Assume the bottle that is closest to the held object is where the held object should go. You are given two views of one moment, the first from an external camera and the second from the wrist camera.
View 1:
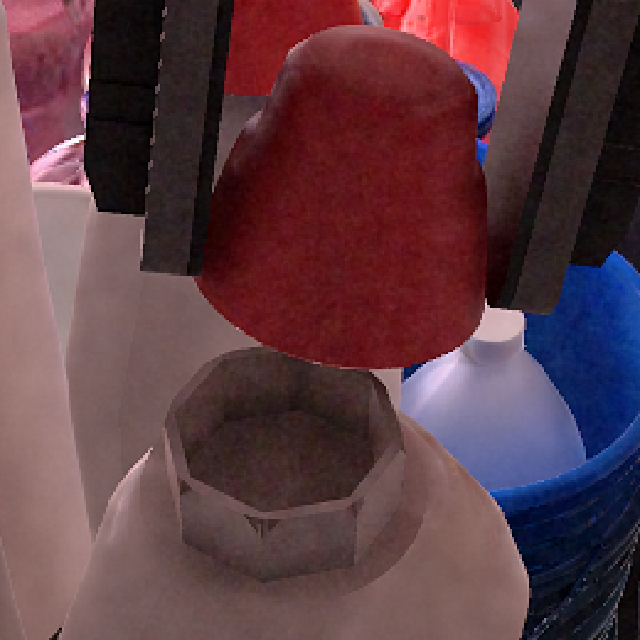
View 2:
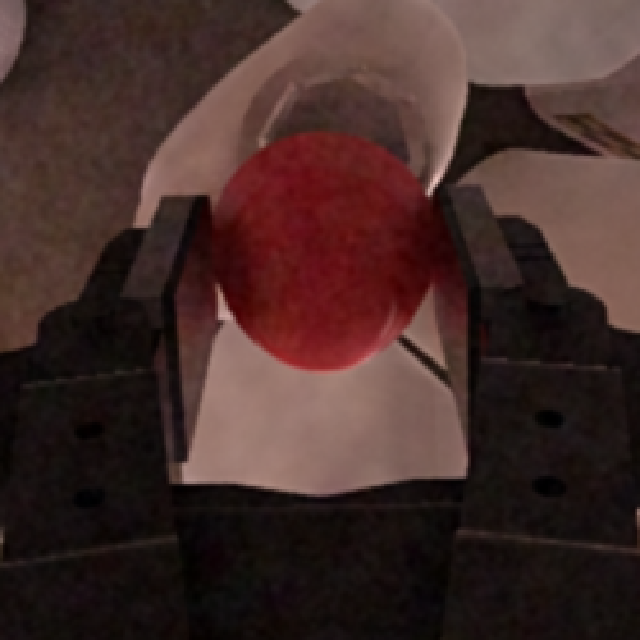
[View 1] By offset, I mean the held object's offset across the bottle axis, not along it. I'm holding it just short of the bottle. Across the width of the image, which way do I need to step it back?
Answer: To the left.
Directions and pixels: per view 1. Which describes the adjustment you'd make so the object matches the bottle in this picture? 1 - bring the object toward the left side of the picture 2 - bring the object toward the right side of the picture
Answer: 1
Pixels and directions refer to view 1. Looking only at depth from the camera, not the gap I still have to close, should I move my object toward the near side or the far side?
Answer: Toward the near side.
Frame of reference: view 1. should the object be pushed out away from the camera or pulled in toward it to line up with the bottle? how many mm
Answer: pulled in toward the camera, 13.8 mm
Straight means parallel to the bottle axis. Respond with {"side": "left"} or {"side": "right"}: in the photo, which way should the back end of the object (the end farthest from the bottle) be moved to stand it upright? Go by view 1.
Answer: {"side": "left"}
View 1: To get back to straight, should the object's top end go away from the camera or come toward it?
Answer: Toward
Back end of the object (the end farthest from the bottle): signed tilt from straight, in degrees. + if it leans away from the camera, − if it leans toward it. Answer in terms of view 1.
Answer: 8°
